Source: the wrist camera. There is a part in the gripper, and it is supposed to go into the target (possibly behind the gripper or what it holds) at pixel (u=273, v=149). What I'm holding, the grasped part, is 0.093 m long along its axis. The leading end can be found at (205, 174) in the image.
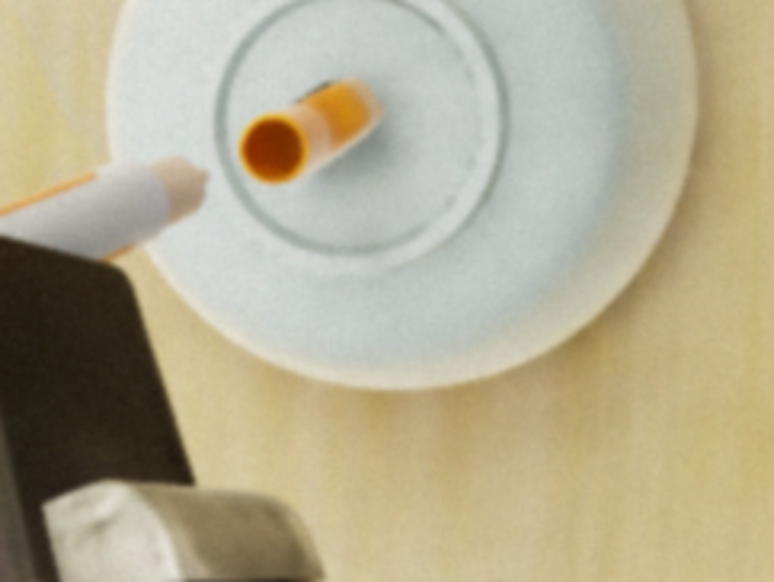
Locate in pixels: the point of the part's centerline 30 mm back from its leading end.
(73, 232)
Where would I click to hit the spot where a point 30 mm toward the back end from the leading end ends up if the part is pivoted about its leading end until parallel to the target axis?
(124, 205)
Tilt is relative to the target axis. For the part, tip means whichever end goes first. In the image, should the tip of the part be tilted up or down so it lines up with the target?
down
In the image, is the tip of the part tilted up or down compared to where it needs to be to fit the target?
up
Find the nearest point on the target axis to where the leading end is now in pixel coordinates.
(221, 169)
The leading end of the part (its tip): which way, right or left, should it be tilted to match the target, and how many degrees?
Left, 11.8°
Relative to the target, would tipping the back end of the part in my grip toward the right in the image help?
Yes
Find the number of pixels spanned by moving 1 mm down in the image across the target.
6.8
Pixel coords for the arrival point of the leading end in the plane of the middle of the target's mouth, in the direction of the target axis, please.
(259, 153)
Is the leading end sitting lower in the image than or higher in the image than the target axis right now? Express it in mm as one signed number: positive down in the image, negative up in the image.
0.7
